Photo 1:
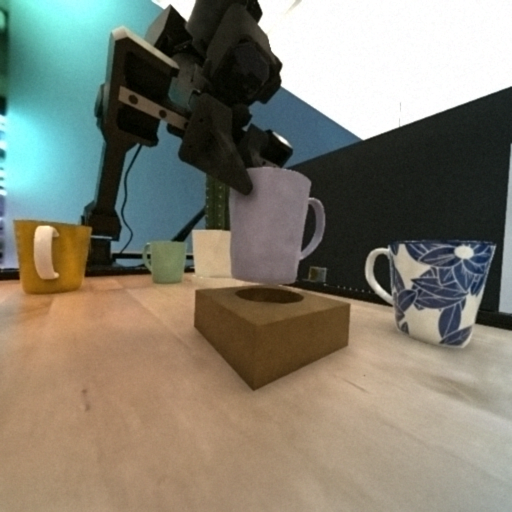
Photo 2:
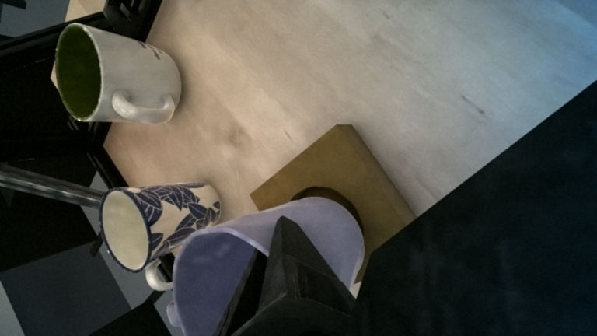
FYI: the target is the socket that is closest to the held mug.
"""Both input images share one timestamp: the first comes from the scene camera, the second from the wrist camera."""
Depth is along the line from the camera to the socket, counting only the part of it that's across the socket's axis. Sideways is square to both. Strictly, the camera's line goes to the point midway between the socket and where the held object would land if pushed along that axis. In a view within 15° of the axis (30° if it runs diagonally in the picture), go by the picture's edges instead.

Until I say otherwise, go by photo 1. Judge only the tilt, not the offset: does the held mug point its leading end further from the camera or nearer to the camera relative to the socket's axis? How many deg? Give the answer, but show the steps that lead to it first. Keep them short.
If it were straight, the held mug would be seen about 82° from end-on
It's seen about 81° from end-on
Its back end leans 82 - 81 = 1° nearer to the camera, so its leading end points further from the camera
Answer: further, 1°

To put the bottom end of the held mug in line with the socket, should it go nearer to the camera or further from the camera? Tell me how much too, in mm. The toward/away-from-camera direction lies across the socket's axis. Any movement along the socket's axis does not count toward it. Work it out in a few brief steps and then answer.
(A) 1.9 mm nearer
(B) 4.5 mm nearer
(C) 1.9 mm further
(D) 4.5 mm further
Photo 1: leading end at (262, 278), socket at (269, 294)
Photo 2: leading end at (321, 239), socket at (321, 227)
Let g be the gap along the axis, d the offset away from photo 1's camera, and s the offset to the right in photo 1
s ≈ -7.6 mm
In photo 1 it looks 16.7 mm out along the axis: 0.98 g + 0.21 d = 16.7
In photo 2 it looks 6.9 mm across the axis (down is positive): 0.67 d - 0.74 s = 6.9
Solving: g = 16.6 mm, d = 1.9 mm
Answer: A

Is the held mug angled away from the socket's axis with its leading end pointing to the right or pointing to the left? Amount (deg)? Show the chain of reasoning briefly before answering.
Leading end at (262, 278)
50 mm back along its center line: (266, 232)
If it were straight, that would be at (265, 232)
The difference has a component of 1.0 px to the right
At about 0.93 px/mm, that's 1.0 / 0.93 = 1.1 mm
Its back end leans asin(1.1 / 50) = 1° that way, so its leading end points to the left
Answer: left, 1°
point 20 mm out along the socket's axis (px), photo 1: (270, 275)
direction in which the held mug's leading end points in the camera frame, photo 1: [-0.07, 1.00, 0.03]
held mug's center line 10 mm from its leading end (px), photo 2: (315, 244)
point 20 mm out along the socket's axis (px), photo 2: (311, 236)
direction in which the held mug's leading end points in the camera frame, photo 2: [0.49, -0.12, 0.86]
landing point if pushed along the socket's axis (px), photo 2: (329, 232)
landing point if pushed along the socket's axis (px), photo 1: (262, 293)
